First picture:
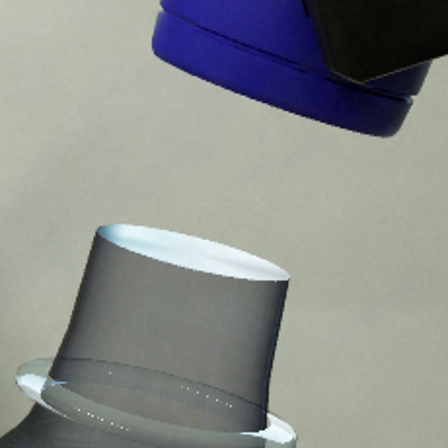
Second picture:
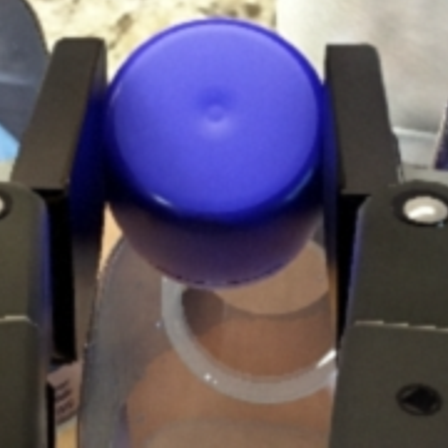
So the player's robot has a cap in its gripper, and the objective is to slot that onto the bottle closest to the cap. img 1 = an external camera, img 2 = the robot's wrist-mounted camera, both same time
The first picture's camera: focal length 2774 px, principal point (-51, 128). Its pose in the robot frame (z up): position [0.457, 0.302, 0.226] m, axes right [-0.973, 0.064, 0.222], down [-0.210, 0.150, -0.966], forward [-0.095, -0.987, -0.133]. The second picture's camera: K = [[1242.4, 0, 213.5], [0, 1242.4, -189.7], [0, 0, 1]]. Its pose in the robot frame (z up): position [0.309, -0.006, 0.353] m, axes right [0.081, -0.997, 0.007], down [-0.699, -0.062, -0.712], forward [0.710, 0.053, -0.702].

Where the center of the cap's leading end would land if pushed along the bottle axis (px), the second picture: (216, 254)

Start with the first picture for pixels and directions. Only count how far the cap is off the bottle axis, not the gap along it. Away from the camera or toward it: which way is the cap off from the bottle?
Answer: toward

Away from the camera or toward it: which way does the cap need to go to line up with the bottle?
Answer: away
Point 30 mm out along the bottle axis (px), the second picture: (277, 133)
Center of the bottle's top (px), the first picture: (193, 251)

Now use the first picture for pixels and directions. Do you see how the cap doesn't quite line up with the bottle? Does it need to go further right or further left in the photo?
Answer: It needs to go further left.

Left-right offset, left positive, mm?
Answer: -4.4 mm
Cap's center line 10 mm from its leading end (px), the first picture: (302, 9)
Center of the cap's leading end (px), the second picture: (218, 185)
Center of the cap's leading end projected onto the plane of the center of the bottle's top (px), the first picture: (228, 270)

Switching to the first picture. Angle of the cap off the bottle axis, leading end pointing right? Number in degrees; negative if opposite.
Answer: -6

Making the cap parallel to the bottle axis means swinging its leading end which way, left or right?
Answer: Right
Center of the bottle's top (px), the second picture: (269, 239)
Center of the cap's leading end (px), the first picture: (271, 94)
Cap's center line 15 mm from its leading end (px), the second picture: (216, 137)
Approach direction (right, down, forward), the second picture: [-0.01, 0.71, 0.70]
